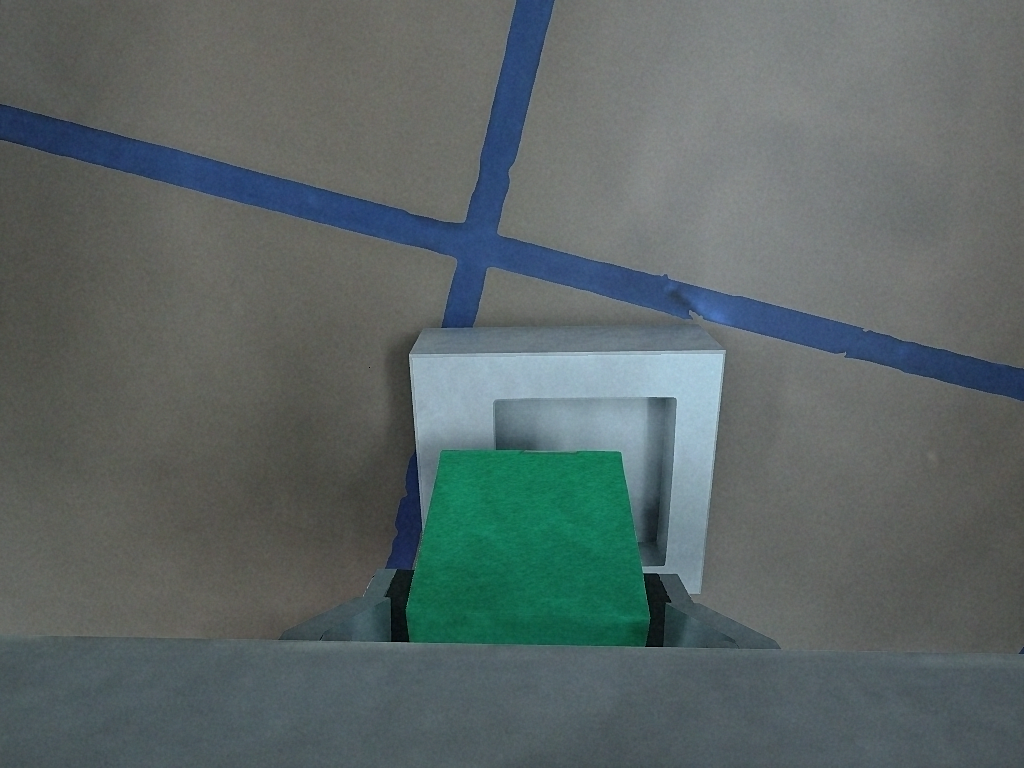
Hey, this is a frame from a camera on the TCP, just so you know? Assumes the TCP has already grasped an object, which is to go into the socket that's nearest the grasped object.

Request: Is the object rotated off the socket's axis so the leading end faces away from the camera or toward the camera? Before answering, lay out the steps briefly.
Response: If it were straight, the object would be seen about 33° from end-on
It's seen about 44° from end-on
Its rear end leans 44 - 33 = 11° away from the camera, so its leading end points toward the camera
=> toward
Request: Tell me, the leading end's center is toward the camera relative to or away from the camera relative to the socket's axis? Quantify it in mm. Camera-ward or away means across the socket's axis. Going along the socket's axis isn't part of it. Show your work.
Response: Leading end at [529, 524], socket at [582, 486]
Gap along the axis ≈ 13.4 mm
Pushed straight in, it lands at [529, 499]
Its miss has a component of 7.3 px away from the camera
Scale that way ≈ 2.99 px/mm
Offset = 7.3 / 2.99 = 2.4 mm
=> away, 2.4 mm
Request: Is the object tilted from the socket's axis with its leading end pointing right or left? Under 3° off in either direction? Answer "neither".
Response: neither
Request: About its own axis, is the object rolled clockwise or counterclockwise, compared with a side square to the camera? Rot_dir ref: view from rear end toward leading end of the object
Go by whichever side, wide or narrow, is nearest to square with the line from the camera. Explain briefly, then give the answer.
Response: Across its leading end, its midline runs from [444, 524] to [615, 525]
Square to the camera, that would run from [445, 526] to [615, 523]
So it's rolled about 2° clockwise
=> clockwise
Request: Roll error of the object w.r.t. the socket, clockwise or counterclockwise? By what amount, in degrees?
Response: clockwise, 1°
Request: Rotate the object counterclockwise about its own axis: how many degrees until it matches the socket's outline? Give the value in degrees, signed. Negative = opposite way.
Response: 1
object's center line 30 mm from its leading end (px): [532, 616]
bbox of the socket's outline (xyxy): [491, 396, 678, 568]
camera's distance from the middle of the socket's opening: 18.7 cm
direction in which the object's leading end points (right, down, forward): [0.01, -0.52, 0.85]
